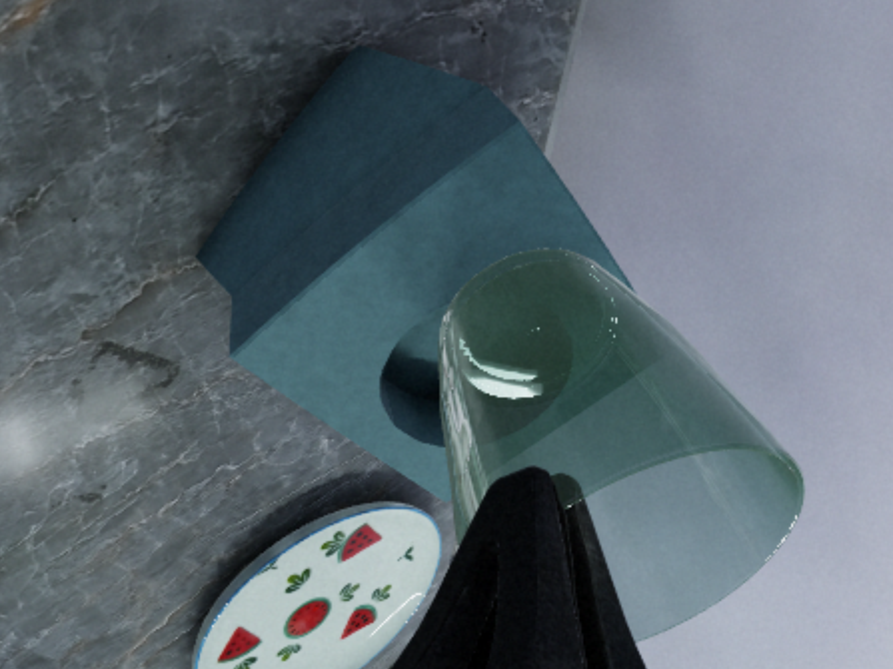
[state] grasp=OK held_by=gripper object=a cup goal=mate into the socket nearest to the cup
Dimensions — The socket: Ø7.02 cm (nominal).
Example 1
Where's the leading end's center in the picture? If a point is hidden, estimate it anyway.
[530, 327]
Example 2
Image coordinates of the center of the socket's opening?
[479, 377]
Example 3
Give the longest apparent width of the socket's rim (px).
199 px
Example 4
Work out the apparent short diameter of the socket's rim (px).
144 px
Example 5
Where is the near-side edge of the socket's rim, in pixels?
[442, 306]
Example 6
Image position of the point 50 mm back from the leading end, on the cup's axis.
[586, 440]
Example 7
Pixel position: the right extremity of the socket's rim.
[571, 335]
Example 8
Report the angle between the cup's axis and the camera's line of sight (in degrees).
41°
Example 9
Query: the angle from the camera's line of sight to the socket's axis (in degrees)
44°
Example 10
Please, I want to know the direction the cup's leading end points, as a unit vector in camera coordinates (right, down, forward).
[-0.27, -0.69, 0.67]
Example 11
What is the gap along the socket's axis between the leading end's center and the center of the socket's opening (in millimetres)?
10.8 mm
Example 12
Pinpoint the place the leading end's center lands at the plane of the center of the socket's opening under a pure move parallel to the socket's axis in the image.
[520, 308]
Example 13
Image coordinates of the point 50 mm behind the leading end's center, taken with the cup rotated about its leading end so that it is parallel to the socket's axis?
[589, 439]
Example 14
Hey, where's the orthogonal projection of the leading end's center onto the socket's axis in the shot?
[487, 398]
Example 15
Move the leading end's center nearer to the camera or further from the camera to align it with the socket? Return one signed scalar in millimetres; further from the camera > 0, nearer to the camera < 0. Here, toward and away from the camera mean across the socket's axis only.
21.2
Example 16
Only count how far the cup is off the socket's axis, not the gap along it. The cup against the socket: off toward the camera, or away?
toward the camera
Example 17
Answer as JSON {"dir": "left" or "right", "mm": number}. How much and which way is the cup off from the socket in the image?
{"dir": "right", "mm": 22.4}
